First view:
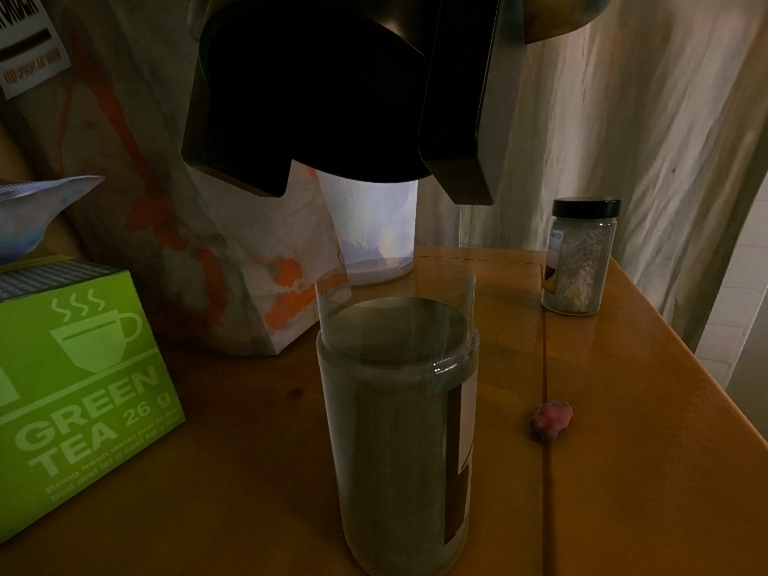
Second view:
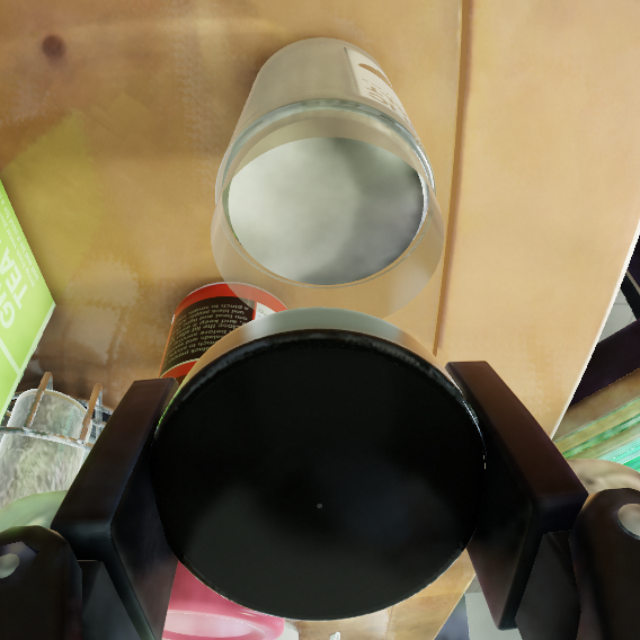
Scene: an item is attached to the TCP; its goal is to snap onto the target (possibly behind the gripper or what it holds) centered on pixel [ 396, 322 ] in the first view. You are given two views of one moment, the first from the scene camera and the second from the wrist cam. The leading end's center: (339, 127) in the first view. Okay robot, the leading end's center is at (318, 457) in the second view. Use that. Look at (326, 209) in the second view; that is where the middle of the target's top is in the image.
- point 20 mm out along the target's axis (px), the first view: (393, 249)
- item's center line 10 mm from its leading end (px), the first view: (350, 76)
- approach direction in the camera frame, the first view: [0.05, 0.94, 0.34]
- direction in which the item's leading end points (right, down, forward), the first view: [-0.20, 0.98, -0.07]
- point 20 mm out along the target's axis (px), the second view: (328, 269)
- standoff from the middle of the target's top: 46 mm
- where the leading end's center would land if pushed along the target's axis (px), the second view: (316, 271)
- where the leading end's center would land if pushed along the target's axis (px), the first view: (359, 346)

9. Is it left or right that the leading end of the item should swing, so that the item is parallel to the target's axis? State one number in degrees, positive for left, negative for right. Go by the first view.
-15

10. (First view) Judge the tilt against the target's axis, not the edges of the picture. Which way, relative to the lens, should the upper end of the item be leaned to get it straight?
Toward the lens

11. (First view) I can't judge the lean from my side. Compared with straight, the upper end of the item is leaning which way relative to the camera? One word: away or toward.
away

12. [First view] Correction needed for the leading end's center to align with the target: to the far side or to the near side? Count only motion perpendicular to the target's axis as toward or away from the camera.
far side

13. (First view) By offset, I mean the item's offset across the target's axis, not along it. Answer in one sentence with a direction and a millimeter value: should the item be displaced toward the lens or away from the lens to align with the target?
It should be displaced 11 mm away from the lens.

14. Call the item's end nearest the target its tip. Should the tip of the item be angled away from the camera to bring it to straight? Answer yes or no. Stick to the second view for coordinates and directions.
no

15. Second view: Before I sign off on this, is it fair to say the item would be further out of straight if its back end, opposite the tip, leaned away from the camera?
No

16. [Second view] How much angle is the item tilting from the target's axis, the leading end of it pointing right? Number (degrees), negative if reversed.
-1

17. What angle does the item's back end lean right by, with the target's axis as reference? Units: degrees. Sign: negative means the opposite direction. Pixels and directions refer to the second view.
1

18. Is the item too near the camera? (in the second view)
No

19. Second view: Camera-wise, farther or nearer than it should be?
Farther
